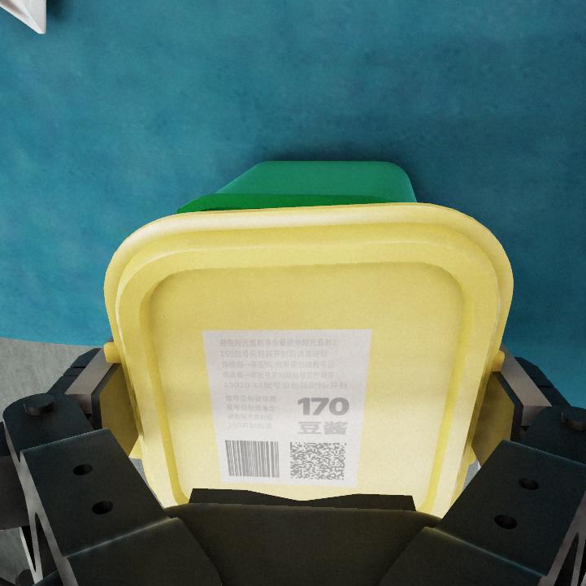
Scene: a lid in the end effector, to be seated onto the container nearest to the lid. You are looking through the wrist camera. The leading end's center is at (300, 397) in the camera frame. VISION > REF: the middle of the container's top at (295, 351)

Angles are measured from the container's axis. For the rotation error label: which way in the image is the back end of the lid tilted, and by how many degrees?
Right, 11°
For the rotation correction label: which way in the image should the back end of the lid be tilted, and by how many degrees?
Left, 11°
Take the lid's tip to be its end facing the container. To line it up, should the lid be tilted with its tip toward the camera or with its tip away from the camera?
Tilt it 3° with its tip away from the camera.
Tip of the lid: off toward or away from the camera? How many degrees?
Toward, 3°
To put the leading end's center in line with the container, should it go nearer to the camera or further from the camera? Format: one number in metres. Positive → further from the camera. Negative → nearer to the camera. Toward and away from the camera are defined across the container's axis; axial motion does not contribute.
0.017
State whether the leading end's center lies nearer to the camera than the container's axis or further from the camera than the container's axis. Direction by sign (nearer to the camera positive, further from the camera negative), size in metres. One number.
0.017
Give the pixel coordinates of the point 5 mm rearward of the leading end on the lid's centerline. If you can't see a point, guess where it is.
(300, 415)
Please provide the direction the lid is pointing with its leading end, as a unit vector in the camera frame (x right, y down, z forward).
[0.05, -0.61, 0.79]
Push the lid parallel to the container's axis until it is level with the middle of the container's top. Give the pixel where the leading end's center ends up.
(325, 309)
